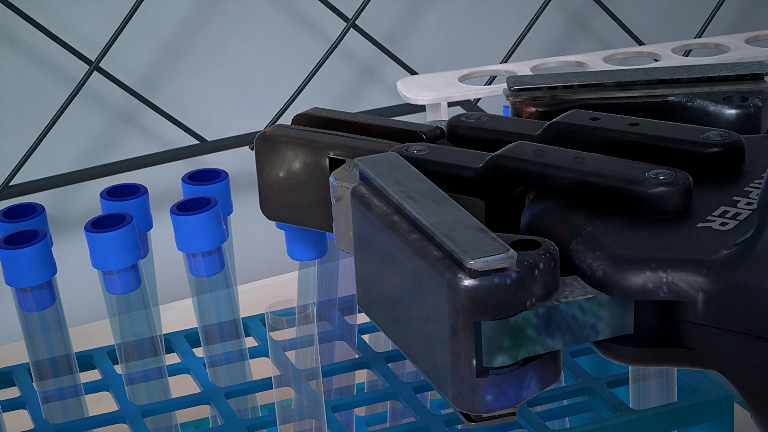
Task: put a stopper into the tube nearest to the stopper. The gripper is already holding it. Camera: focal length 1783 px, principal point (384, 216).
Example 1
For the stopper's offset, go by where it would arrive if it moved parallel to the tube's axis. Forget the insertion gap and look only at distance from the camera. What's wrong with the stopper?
Too far from the camera.

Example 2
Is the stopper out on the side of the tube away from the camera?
Yes

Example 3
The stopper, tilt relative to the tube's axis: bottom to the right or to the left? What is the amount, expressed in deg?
Right, 2°
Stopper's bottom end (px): (308, 254)
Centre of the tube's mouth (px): (289, 308)
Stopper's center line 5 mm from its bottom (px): (306, 234)
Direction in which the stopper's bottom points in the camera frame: [0.11, 0.93, 0.34]
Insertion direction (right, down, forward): [0.08, 0.94, 0.34]
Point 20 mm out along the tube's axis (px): (281, 228)
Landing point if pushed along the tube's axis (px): (313, 304)
